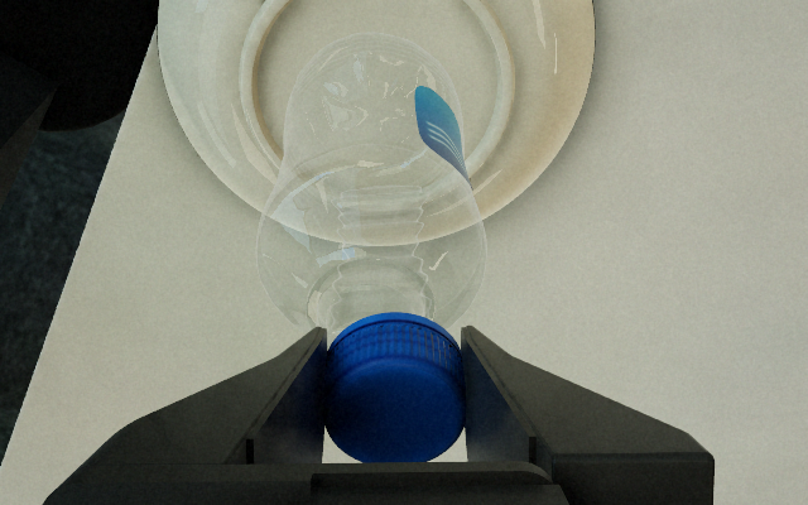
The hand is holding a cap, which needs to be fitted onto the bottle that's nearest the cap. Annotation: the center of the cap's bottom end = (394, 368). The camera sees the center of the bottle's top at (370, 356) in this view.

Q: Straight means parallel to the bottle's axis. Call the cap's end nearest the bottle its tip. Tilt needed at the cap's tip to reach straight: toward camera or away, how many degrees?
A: Toward, 4°
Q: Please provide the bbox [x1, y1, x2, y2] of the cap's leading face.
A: [324, 311, 463, 420]
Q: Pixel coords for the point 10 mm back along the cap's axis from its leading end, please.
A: (394, 398)
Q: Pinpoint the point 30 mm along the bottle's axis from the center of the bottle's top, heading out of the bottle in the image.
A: (368, 458)
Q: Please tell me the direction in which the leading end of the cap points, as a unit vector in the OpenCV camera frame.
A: [-0.03, -0.51, 0.86]
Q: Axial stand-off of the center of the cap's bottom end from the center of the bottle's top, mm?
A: 4.2 mm
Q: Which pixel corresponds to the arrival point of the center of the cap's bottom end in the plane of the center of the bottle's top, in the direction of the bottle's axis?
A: (393, 356)
